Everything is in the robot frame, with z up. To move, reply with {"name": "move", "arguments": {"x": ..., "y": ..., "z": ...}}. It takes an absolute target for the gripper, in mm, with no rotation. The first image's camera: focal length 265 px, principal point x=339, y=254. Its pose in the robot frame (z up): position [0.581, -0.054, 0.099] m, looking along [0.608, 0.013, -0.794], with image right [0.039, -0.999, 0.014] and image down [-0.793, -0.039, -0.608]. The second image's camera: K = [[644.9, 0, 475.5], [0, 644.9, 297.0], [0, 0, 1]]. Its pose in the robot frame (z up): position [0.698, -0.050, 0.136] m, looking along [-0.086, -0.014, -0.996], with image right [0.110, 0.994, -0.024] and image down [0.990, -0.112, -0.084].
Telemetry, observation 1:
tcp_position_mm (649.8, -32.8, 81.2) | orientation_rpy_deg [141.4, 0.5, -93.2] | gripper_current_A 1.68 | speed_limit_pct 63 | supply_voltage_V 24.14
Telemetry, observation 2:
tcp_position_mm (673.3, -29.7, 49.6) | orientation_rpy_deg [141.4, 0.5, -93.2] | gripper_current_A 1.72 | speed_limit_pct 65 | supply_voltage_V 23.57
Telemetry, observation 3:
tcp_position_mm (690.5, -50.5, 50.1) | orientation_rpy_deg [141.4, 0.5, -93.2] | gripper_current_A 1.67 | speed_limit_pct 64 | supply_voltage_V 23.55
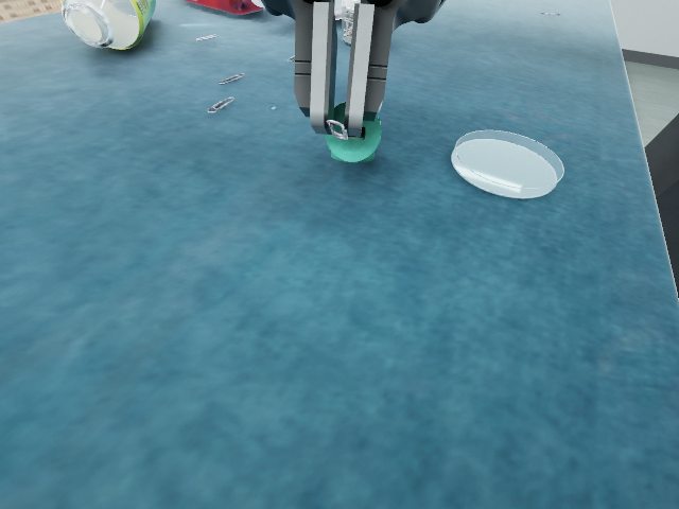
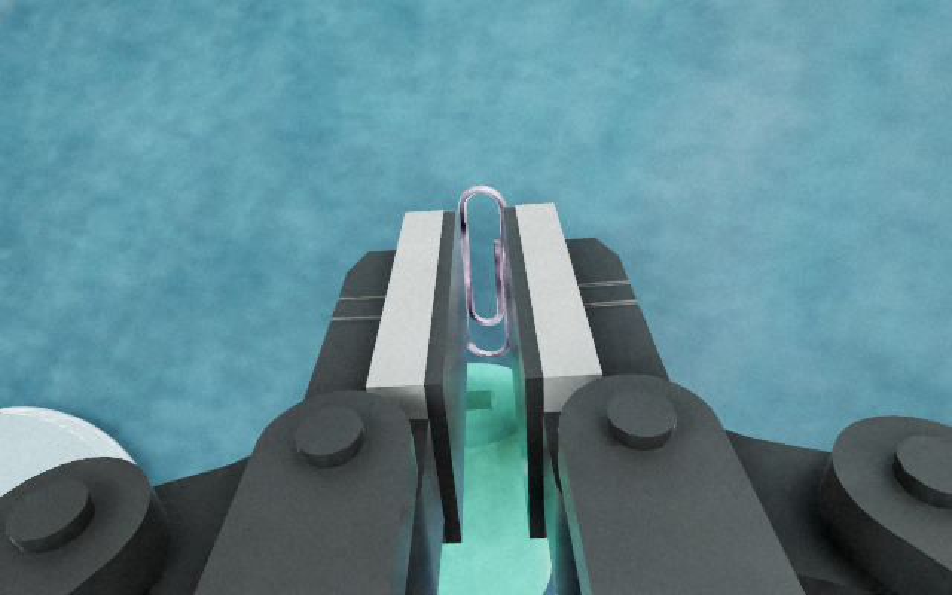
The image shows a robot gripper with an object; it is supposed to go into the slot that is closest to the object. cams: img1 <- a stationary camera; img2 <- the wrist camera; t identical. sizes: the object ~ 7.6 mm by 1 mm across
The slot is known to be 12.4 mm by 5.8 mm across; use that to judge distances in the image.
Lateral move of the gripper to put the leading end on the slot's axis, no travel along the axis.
{"name": "move", "arguments": {"x": 691.1, "y": -56.0, "z": 51.9}}

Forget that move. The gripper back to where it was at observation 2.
{"name": "move", "arguments": {"x": 673.3, "y": -29.7, "z": 49.6}}

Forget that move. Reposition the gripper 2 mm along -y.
{"name": "move", "arguments": {"x": 690.5, "y": -52.5, "z": 50.1}}
